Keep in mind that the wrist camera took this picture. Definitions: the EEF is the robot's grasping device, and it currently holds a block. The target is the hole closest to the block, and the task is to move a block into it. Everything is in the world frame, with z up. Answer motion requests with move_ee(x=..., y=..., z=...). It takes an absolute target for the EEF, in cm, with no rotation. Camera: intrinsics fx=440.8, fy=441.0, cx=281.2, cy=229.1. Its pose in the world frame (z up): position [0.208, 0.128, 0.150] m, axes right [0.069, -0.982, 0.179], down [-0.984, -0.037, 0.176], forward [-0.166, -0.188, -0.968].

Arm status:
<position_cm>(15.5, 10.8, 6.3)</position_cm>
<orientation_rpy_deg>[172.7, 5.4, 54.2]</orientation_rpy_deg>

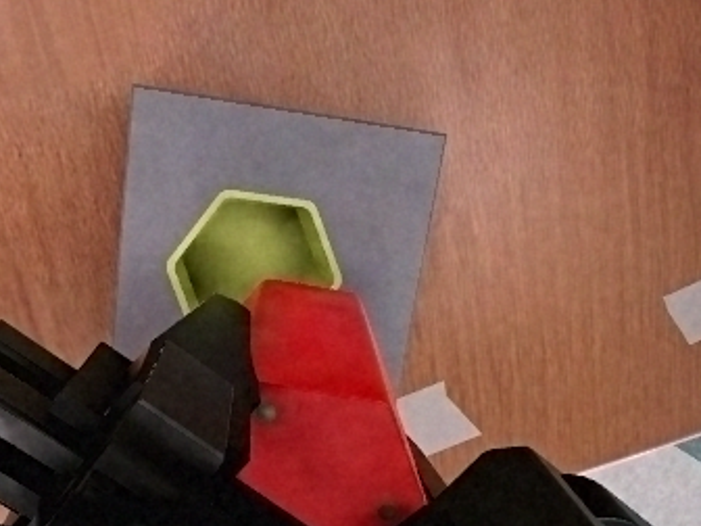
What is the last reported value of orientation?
[172.7, 5.4, 54.2]
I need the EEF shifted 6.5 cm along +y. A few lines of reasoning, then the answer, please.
Now at (15.5, 10.8, 6.3)
Move by (0.0, 6.5, 0.0)
x: 15.5 + 0.0 = 15.5
y: 10.8 + 6.5 = 17.3
z: 6.3 + 0.0 = 6.3
So: move_ee(x=15.5, y=17.3, z=6.3)
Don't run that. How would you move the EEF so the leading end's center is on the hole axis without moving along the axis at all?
move_ee(x=17.1, y=11.7, z=6.3)
